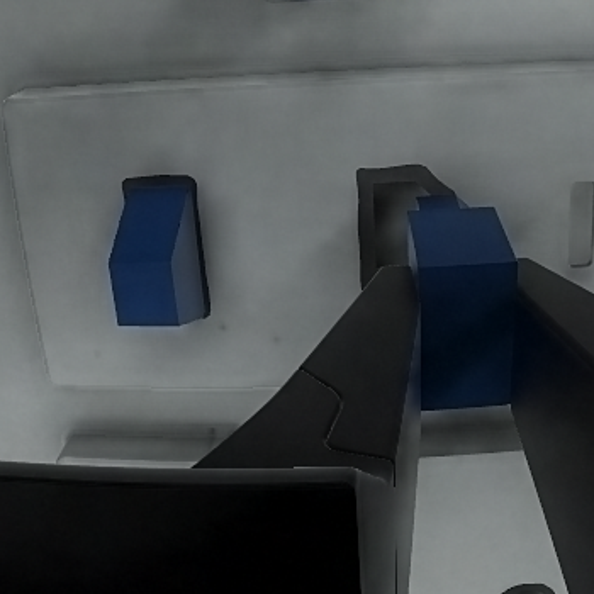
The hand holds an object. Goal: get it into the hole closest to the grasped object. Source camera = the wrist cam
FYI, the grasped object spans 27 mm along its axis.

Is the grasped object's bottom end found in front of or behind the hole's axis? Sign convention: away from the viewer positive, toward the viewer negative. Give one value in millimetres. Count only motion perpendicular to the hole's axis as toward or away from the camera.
1.9
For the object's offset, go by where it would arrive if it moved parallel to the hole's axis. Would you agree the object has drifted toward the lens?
No
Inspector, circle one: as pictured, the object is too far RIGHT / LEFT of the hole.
Right
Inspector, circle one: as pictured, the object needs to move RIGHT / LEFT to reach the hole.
Left
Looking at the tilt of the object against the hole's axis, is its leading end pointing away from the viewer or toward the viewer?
Toward
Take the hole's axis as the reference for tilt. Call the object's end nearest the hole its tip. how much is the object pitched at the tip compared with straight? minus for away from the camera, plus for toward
+5.1°
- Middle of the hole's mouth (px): [407, 239]
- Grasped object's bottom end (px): [442, 245]
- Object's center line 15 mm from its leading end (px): [455, 293]
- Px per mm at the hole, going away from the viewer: 6.1
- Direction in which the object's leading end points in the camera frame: [0.02, -0.32, 0.95]
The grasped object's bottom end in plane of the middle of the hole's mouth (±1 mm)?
Yes
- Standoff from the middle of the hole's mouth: 1.0 mm
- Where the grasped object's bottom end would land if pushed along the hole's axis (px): [442, 243]
